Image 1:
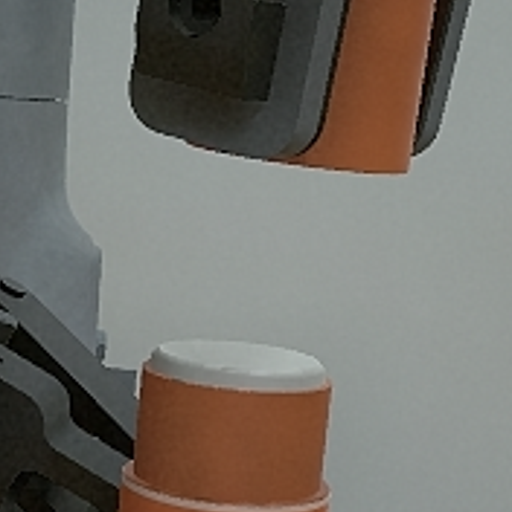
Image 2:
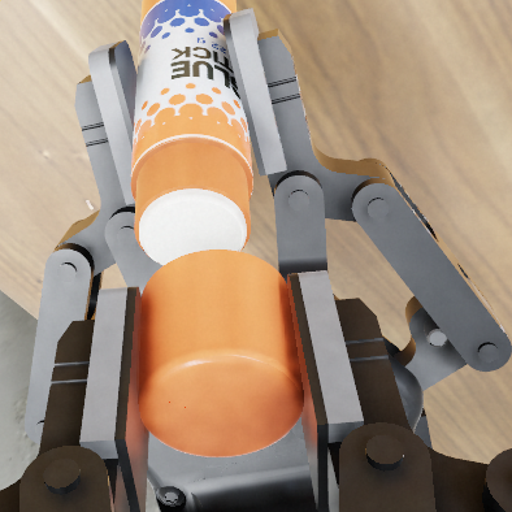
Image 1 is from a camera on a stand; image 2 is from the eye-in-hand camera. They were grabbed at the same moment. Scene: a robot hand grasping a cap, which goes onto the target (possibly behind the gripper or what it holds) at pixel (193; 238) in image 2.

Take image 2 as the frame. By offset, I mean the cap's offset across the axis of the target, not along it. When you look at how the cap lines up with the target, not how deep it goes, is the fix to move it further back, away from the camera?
Yes
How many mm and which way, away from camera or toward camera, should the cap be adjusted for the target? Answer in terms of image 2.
7.9 mm away from the camera.
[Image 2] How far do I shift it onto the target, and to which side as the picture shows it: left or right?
3.8 mm to the left
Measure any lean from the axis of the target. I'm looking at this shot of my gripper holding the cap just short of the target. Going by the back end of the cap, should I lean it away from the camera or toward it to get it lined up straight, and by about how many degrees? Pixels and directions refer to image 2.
Away from the camera, 3°
